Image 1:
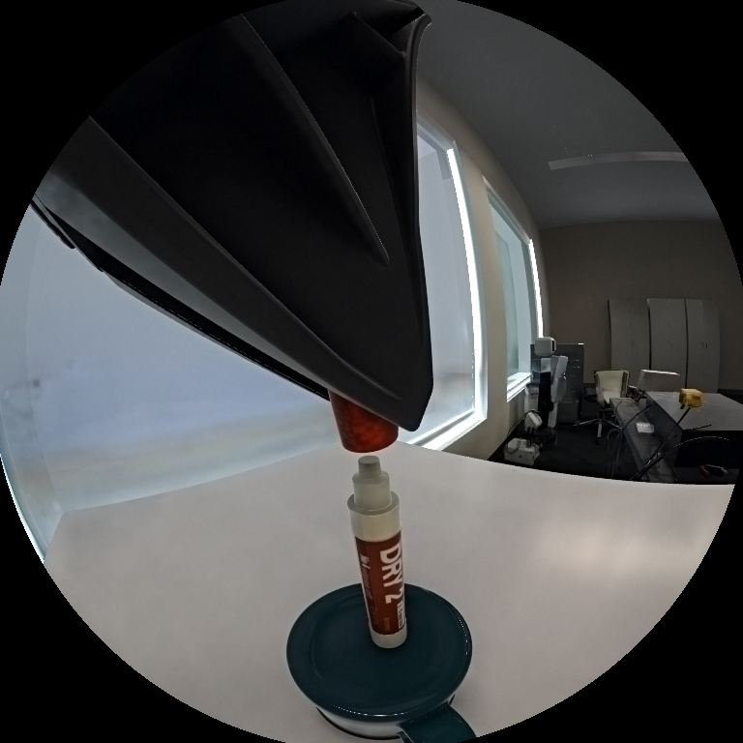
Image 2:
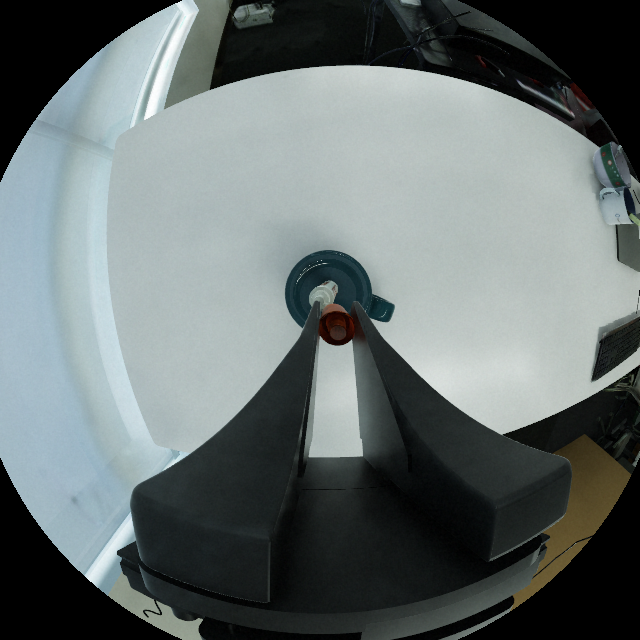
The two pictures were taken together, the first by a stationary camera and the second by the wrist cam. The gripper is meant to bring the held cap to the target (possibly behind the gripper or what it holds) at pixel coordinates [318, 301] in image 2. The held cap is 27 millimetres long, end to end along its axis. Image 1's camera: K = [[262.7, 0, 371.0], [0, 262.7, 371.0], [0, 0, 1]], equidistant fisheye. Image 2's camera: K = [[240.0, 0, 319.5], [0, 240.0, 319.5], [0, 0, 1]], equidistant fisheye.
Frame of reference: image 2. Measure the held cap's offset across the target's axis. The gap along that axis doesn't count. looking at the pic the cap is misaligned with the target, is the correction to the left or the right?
to the left

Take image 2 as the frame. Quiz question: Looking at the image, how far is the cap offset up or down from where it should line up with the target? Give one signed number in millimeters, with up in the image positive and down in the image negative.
-6.6 mm

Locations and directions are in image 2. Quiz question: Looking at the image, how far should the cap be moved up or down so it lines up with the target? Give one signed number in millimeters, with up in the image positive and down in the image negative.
+6.6 mm

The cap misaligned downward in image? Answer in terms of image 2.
Yes

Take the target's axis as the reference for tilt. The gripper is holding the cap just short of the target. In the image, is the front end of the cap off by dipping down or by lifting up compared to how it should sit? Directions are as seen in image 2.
up

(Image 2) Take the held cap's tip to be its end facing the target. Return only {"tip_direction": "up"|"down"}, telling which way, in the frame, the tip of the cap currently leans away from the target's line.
{"tip_direction": "up"}
